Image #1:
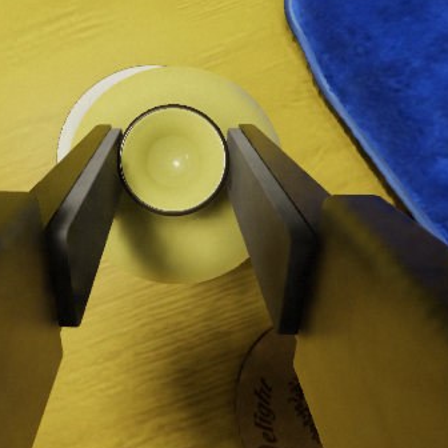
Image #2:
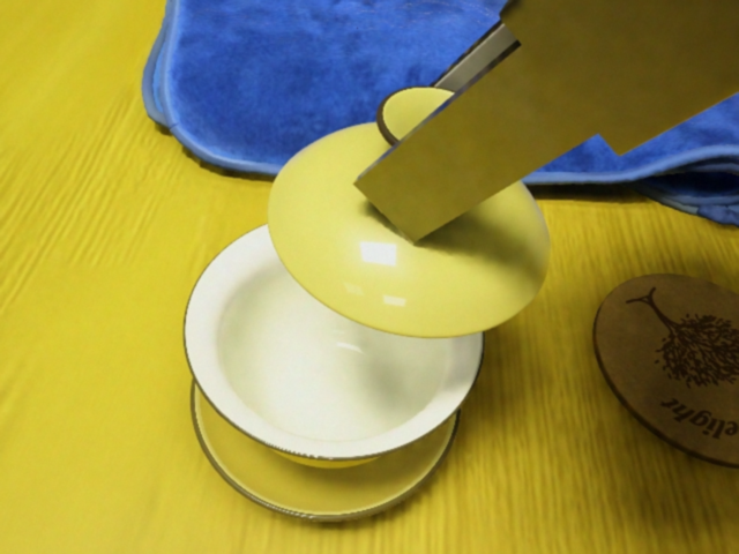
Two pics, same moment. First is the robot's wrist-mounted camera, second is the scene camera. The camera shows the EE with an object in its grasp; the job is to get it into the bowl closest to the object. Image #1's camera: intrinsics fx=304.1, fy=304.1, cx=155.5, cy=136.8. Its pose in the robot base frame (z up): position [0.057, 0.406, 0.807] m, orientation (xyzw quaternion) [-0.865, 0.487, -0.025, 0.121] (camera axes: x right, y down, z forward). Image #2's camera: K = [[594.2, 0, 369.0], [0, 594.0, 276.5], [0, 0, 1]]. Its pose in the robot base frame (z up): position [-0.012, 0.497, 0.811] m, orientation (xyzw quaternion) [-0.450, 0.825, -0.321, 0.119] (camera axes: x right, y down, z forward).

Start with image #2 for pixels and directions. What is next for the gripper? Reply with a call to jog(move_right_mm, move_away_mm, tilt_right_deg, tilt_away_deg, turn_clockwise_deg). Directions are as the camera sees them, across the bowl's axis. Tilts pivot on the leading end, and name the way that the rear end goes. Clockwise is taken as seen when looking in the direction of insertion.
jog(-16.4, -7.9, -3, 0, 0)
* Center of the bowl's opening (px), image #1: [148, 151]
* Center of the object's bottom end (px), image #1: [173, 168]
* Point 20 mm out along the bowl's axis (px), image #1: [144, 142]
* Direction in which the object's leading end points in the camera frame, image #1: [0.06, 0.18, 0.98]
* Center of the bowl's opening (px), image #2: [338, 315]
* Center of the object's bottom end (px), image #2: [410, 220]
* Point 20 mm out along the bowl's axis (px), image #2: [341, 273]
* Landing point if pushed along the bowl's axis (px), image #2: [393, 303]
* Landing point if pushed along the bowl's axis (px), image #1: [174, 179]
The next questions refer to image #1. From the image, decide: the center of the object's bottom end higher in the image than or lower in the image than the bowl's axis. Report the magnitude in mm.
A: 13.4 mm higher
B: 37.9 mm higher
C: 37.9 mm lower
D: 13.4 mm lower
D
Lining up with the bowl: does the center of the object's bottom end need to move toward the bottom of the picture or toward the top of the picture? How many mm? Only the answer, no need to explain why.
Up, 13.4 mm
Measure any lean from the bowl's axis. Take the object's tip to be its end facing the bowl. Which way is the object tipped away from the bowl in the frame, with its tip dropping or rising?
rising
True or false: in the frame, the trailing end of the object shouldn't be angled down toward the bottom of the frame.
True
